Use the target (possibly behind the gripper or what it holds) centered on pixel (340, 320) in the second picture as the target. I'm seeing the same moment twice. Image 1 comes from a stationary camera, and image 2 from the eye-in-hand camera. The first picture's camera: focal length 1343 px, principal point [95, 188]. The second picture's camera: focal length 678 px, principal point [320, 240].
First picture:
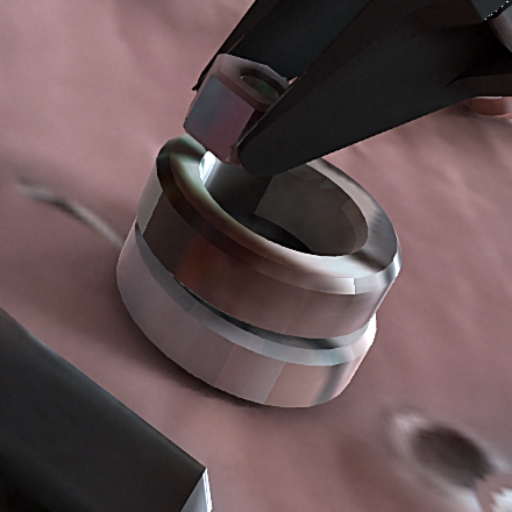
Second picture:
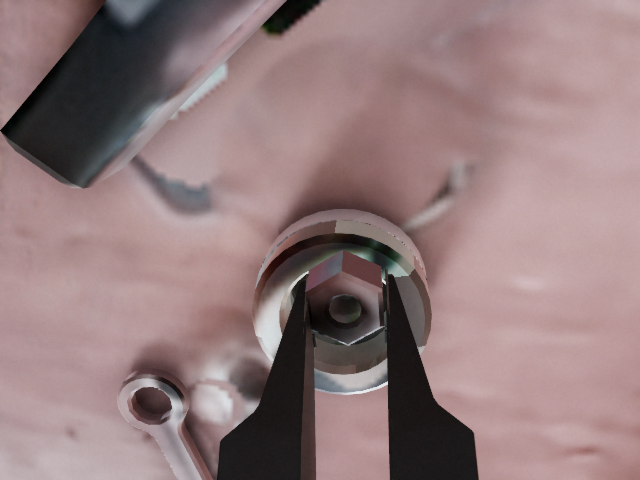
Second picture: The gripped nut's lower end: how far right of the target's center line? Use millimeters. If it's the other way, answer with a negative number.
0

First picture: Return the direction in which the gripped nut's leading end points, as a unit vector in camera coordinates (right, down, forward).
[-0.42, 0.79, 0.46]

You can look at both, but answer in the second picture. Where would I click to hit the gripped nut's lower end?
[346, 284]

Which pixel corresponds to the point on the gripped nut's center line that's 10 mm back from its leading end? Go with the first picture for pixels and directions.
[262, 83]

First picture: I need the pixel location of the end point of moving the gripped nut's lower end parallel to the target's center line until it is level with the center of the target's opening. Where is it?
[210, 179]

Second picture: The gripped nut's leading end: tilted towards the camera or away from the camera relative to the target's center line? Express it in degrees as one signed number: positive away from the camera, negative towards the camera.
-5

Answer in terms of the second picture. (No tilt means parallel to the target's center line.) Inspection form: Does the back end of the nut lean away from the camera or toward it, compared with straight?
The back end leans 5° away from the camera.

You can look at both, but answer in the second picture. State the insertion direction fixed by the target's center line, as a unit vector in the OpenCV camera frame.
[0.09, -0.35, 0.93]

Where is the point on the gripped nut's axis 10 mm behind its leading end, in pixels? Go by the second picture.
[344, 311]

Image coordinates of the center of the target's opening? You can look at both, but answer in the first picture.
[283, 198]

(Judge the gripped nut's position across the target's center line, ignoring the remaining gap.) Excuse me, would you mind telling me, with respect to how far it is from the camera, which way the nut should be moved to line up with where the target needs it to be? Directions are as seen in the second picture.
Farther from the camera

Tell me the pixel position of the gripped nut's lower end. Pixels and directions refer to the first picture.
[228, 142]

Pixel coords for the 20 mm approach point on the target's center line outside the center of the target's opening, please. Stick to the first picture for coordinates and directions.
[344, 81]

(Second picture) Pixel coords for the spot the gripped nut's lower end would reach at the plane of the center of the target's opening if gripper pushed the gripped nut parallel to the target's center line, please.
[348, 271]

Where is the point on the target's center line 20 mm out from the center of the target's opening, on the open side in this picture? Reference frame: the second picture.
[333, 371]
